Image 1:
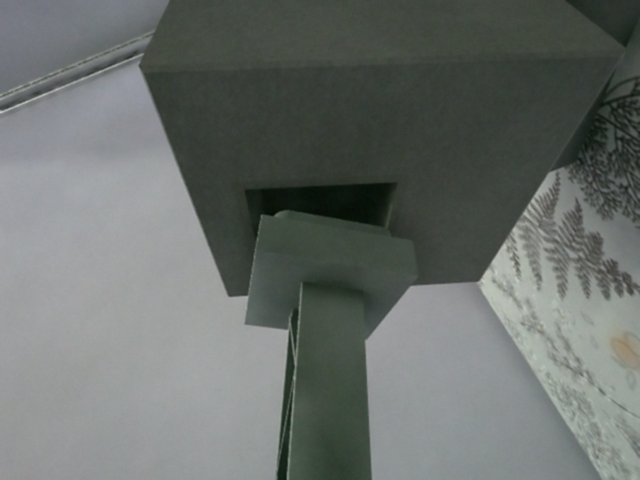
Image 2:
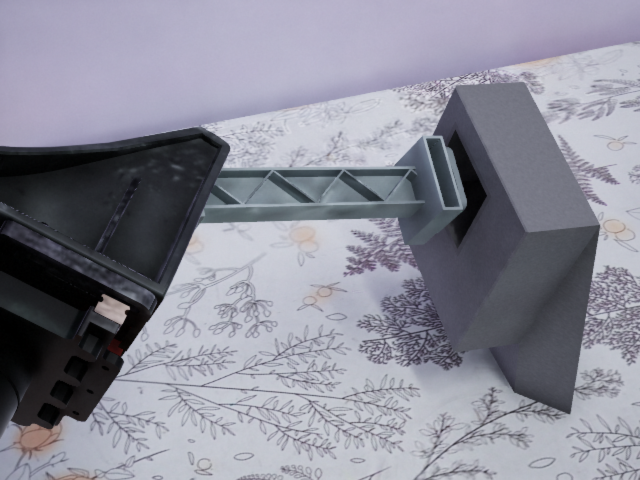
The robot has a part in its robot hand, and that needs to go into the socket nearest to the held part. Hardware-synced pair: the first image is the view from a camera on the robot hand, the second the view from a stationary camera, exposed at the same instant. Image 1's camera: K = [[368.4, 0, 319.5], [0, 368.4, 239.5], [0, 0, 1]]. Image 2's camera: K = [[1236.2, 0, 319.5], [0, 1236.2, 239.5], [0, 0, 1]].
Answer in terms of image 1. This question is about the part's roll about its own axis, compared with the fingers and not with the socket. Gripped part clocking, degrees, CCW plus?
-2°
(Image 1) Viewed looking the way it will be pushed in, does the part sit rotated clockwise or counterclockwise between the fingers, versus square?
clockwise
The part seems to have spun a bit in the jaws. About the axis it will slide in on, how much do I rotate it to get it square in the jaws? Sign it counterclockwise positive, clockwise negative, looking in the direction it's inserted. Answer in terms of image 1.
2°
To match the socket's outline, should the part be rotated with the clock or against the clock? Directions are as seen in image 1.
against
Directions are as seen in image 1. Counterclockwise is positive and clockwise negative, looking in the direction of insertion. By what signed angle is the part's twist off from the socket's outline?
-13°
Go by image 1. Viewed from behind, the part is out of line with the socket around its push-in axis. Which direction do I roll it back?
Counterclockwise
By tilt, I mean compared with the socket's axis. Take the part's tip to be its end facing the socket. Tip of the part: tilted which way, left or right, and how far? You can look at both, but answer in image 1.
6° to the right
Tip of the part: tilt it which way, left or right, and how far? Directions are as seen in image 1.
6° to the left
